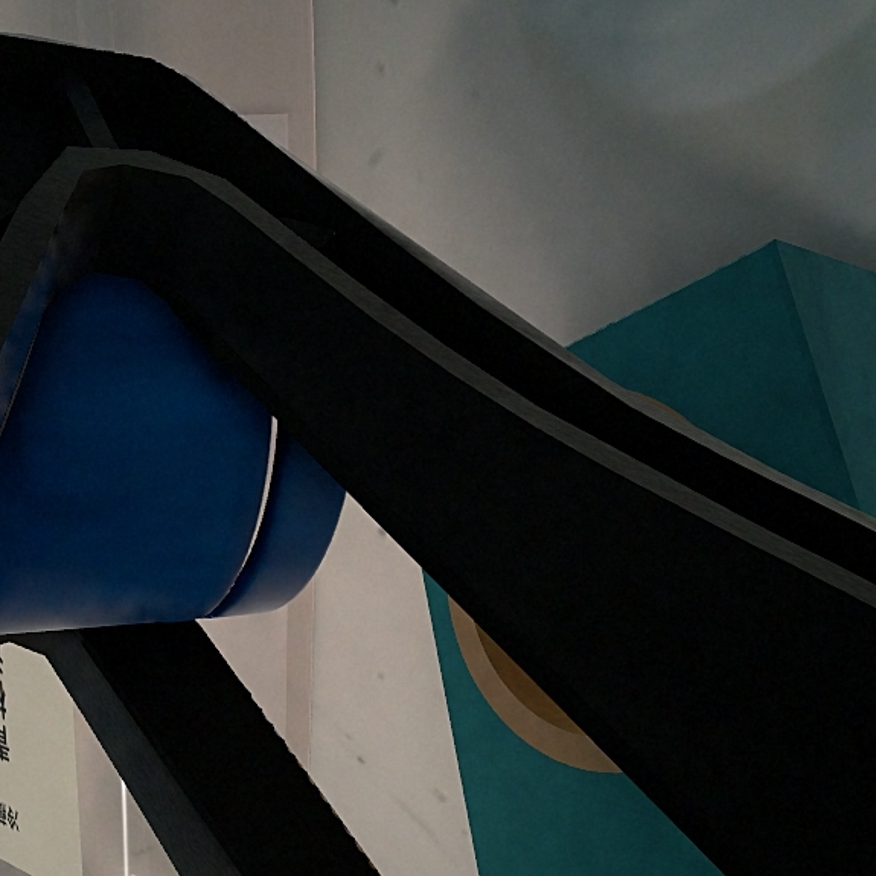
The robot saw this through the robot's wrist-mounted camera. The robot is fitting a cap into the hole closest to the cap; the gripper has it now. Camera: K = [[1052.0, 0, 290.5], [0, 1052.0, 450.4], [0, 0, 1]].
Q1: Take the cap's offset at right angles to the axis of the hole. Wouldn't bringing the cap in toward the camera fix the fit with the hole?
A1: No

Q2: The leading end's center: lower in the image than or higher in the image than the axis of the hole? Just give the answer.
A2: higher

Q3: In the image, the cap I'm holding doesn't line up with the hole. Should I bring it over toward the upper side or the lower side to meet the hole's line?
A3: lower

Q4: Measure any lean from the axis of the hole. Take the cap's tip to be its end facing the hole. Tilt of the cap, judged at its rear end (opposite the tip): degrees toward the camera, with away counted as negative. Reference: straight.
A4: -9.8°

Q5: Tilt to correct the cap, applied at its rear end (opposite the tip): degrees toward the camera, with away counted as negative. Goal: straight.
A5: 9.8°

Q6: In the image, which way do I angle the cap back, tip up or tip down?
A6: Tip down

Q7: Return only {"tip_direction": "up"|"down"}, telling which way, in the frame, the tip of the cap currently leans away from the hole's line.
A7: {"tip_direction": "up"}

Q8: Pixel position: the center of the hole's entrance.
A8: [581, 575]

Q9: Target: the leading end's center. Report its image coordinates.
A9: [248, 387]

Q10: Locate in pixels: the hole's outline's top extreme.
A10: [586, 418]

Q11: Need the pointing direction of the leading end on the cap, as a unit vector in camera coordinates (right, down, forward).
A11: [0.89, -0.02, 0.45]

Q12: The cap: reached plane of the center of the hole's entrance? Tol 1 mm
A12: no

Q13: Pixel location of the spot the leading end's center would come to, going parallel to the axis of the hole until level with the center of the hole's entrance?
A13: [661, 433]
